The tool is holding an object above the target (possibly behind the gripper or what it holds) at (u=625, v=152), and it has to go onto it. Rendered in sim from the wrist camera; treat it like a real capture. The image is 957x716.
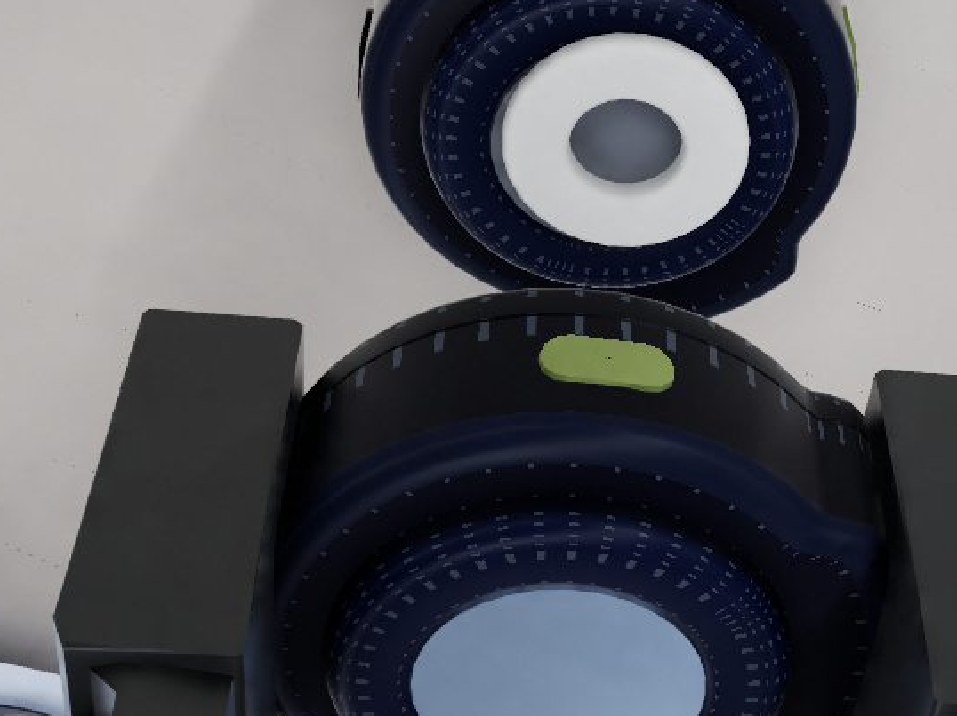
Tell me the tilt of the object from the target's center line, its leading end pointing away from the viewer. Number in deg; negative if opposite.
0

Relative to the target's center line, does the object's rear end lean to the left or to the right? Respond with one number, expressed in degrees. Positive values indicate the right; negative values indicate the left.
1

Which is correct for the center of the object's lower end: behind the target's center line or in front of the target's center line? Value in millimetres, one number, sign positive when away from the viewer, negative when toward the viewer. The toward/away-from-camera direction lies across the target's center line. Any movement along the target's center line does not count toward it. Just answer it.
6.1

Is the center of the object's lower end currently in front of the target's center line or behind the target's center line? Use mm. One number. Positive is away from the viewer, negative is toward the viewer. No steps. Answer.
6.1
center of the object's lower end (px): x=578, y=508
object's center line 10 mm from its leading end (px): x=578, y=656
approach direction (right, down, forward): [-0.02, -0.70, 0.71]
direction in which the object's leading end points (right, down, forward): [-0.04, -0.70, 0.71]
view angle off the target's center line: 35°

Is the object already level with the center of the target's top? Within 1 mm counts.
no
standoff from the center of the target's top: 22.8 mm
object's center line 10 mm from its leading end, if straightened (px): x=575, y=657
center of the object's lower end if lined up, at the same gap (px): x=625, y=421
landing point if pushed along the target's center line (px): x=585, y=237
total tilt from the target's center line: 1°
